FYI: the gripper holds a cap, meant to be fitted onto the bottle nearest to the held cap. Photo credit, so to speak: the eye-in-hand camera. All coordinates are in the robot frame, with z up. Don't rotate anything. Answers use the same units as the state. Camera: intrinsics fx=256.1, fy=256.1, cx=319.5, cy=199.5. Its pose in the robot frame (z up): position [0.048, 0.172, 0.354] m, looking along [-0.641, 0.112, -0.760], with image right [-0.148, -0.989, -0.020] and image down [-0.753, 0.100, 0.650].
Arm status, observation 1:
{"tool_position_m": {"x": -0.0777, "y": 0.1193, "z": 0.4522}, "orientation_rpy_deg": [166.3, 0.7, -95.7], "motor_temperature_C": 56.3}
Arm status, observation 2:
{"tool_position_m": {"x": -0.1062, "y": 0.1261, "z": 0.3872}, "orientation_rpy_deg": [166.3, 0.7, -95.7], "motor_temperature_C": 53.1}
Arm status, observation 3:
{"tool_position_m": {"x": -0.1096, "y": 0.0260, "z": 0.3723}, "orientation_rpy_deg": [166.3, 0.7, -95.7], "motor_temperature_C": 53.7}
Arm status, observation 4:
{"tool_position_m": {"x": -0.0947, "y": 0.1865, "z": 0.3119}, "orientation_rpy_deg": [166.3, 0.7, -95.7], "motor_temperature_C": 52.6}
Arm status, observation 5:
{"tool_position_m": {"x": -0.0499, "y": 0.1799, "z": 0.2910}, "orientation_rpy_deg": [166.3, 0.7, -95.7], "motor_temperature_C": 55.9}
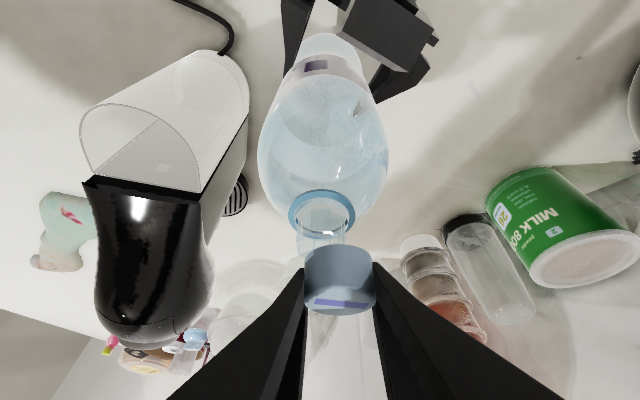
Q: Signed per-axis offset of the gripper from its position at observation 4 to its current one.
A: {"x": 0.0448, "y": -0.0066, "z": -0.0209}
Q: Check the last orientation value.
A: [166.3, 0.7, -95.7]
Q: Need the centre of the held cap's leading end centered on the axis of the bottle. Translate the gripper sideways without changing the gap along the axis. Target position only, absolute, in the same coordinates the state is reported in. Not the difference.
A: {"x": -0.0458, "y": 0.1867, "z": 0.2910}
